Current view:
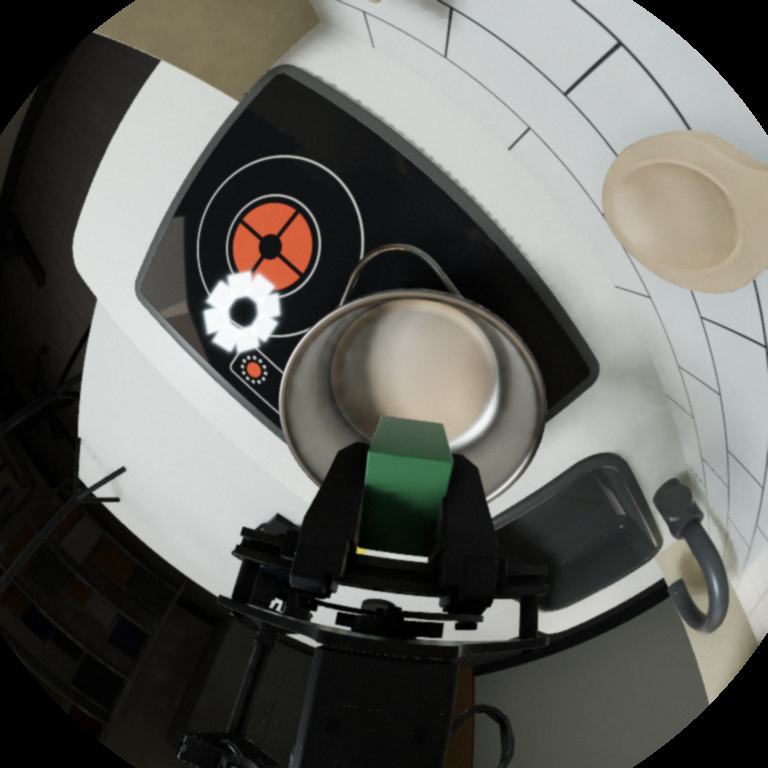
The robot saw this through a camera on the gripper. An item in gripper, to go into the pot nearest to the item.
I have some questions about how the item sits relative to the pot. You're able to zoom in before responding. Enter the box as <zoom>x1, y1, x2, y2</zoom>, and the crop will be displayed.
<zoom>160, 160, 630, 630</zoom>
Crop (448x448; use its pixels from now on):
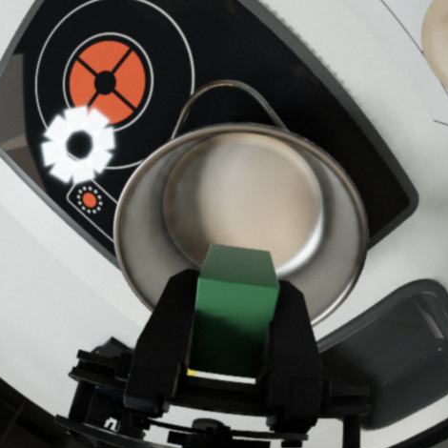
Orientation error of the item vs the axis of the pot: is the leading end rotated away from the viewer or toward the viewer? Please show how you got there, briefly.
Leading end at (234, 287)
30 mm back along its center line: (231, 322)
If it were straight, that would be at (229, 337)
The difference has a component of 13.8 px toward the viewer
At about 1.86 px/mm, that's 13.8 / 1.86 = 7.4 mm
Its tail end leans asin(7.4 / 30) = 14° that way, so its leading end points away from the viewer
=> Away
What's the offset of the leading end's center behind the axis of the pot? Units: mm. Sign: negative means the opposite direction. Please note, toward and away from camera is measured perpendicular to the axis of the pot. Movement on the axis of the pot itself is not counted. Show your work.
Leading end at (234, 287), pot at (238, 259)
Gap along the axis ≈ 10.2 mm
Pushed straight in, it lands at (235, 274)
Its miss has a component of 14.8 px away from the viewer
Scale that way ≈ 1.76 px/mm
Offset = 14.8 / 1.76 = 8.4 mm
=> 8.4
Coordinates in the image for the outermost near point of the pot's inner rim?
(248, 130)
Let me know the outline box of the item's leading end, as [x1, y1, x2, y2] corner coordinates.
[201, 242, 270, 326]
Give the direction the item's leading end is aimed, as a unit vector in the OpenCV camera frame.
[0.10, -0.18, 0.98]
